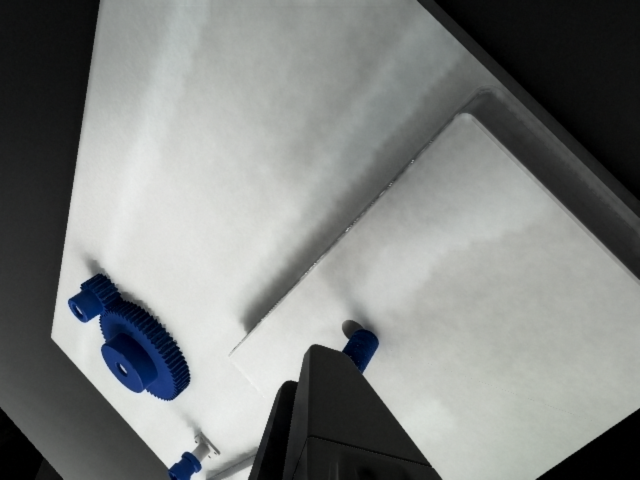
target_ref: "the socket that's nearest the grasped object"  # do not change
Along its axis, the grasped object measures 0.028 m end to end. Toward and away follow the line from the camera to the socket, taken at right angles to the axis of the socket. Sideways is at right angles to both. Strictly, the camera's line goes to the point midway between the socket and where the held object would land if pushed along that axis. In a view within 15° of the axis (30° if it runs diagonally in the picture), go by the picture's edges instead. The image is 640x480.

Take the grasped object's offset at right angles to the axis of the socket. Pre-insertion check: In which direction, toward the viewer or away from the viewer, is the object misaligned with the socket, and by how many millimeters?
Toward the viewer, 2.5 mm

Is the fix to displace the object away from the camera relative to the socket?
Yes

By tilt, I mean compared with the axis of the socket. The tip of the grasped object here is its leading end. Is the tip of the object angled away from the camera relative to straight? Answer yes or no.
yes

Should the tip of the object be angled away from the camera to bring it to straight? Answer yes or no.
no

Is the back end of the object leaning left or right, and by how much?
Right, 4.8°

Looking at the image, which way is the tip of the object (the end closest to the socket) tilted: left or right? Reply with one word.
left
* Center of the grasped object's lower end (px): (365, 340)
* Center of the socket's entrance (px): (354, 332)
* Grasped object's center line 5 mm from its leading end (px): (359, 349)
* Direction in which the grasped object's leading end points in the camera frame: [0.43, -0.41, 0.81]
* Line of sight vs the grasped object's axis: 41.8°
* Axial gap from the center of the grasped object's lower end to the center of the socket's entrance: 1.2 mm
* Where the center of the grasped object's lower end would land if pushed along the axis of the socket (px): (367, 337)
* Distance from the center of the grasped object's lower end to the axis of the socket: 4.8 mm
